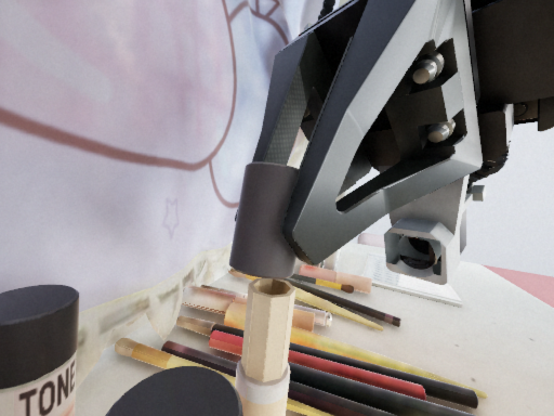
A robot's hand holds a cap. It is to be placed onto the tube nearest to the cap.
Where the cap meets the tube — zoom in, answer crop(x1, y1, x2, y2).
crop(140, 140, 340, 340)
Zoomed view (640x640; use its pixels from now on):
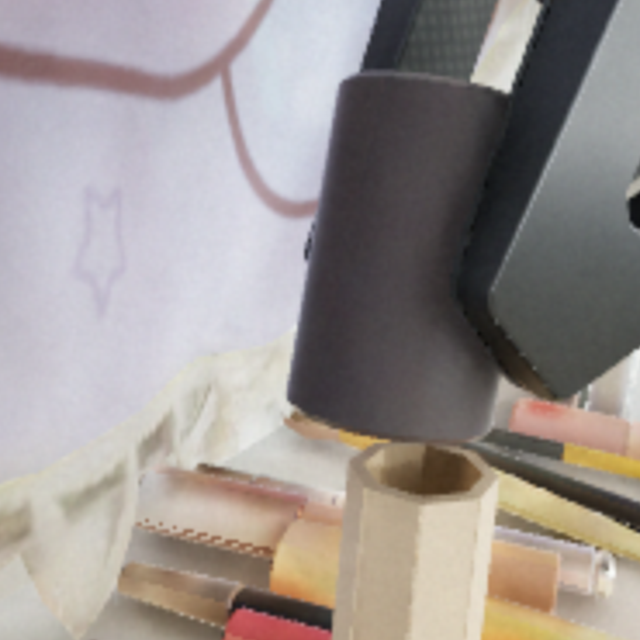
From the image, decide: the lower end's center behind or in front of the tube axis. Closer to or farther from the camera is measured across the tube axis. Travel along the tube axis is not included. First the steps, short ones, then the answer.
Lower end at (388, 415), tube at (424, 468)
Gap along the axis ≈ 6.1 mm
Pushed straight on, it lands at (381, 480)
Its miss has a component of 16.0 px toward the viewer
Scale that way ≈ 4.7 px/mm
Offset = 16.0 / 4.7 = 3.4 mm
Answer: in front
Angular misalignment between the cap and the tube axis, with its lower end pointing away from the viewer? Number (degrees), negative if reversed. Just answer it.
-8
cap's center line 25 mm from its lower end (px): (434, 140)
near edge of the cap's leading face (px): (383, 442)
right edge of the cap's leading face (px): (491, 432)
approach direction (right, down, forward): [-0.11, 0.99, 0.10]
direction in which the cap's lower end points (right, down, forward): [-0.16, 0.99, -0.03]
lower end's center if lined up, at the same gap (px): (431, 406)
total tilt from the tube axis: 8°
